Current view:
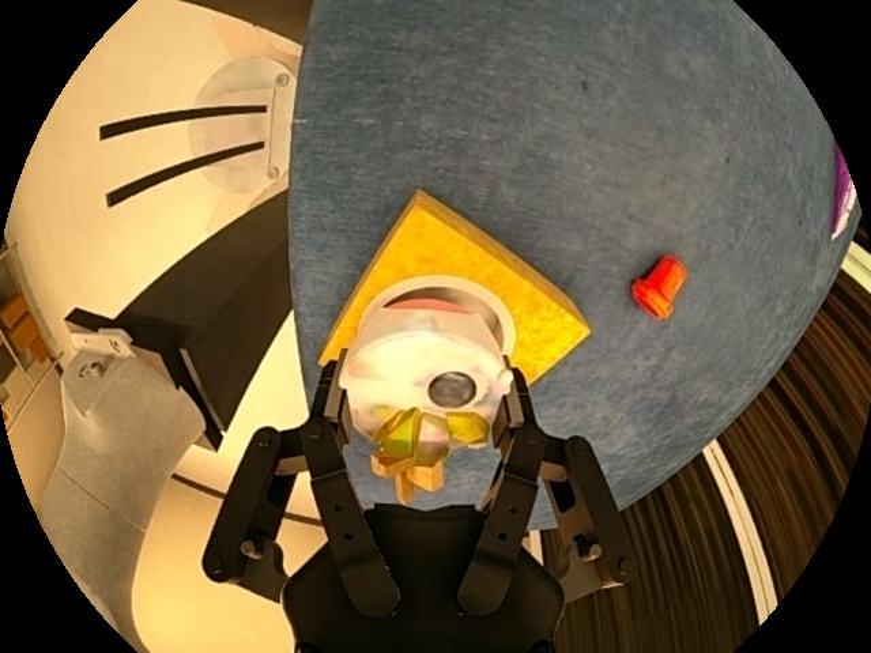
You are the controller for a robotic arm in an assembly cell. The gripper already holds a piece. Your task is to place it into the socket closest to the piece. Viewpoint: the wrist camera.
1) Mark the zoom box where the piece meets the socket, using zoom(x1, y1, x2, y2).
zoom(230, 190, 550, 510)
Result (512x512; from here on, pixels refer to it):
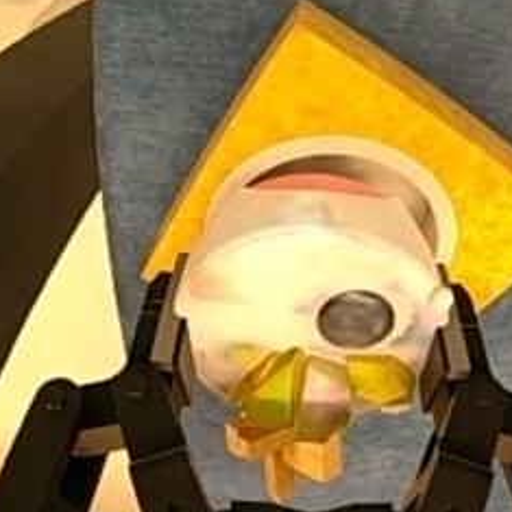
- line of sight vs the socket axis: 41.3°
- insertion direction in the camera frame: [0.00, -0.61, 0.79]
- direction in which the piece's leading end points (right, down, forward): [-0.03, -0.55, 0.83]
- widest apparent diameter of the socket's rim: 217 px
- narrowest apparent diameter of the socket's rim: 165 px
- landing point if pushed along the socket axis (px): (312, 236)
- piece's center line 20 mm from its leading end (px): (310, 320)
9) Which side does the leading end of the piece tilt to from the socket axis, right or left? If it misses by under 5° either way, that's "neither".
neither
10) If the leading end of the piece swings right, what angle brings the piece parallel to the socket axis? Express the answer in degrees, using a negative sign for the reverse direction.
1.4
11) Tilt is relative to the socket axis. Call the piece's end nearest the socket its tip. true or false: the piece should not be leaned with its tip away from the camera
true
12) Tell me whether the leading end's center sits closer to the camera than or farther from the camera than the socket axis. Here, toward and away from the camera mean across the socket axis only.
closer
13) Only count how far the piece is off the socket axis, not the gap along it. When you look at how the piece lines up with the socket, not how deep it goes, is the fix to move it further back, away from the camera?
Yes
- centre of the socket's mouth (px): (330, 249)
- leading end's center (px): (310, 271)
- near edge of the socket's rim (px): (333, 154)
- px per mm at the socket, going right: 3.0
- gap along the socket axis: 17 mm
